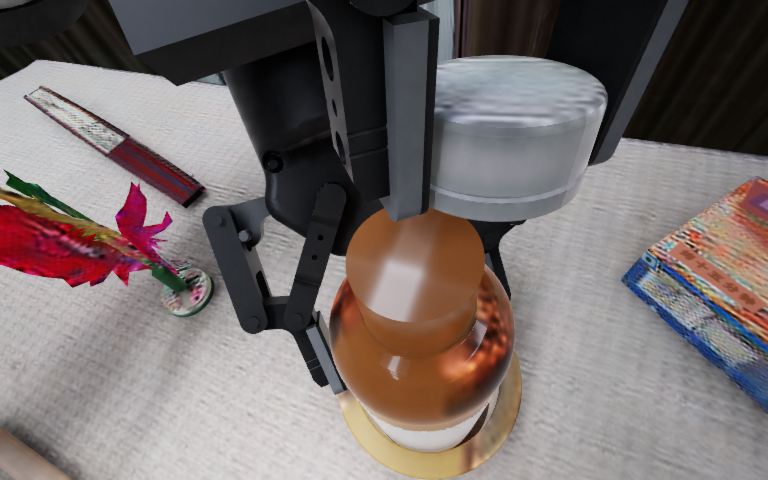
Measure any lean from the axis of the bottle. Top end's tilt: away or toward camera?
away
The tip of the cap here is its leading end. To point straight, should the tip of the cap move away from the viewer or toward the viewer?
away
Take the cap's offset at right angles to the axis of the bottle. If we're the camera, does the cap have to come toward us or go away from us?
toward us
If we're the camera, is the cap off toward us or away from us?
away from us
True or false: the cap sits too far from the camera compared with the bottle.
True
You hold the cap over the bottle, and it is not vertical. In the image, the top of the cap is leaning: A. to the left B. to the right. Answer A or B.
B
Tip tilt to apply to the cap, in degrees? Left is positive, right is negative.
-2°
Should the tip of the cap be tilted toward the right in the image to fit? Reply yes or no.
yes
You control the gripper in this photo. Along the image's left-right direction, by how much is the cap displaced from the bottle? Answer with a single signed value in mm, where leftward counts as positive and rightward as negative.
-16.6 mm
